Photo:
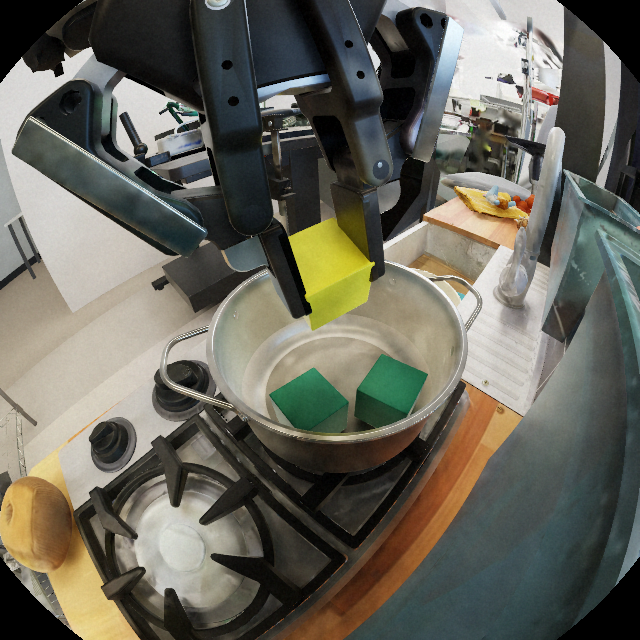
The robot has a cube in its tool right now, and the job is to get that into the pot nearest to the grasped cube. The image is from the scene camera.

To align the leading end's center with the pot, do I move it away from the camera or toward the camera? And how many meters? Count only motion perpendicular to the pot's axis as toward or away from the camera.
toward, 0.003 m

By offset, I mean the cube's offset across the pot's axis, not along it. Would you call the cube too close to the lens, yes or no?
No

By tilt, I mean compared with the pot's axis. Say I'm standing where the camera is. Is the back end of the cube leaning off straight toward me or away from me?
Toward

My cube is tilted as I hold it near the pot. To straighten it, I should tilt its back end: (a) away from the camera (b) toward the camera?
a

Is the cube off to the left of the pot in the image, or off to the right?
It's off to the left.

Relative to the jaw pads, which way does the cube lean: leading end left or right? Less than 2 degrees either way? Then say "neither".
neither
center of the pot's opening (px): [336, 316]
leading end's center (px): [324, 292]
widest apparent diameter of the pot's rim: 244 px
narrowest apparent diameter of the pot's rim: 178 px
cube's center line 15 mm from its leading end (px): [323, 273]
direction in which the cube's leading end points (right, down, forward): [0.05, 0.44, 0.90]
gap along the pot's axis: 0.012 m
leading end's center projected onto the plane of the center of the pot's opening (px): [325, 312]
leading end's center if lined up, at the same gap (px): [336, 296]
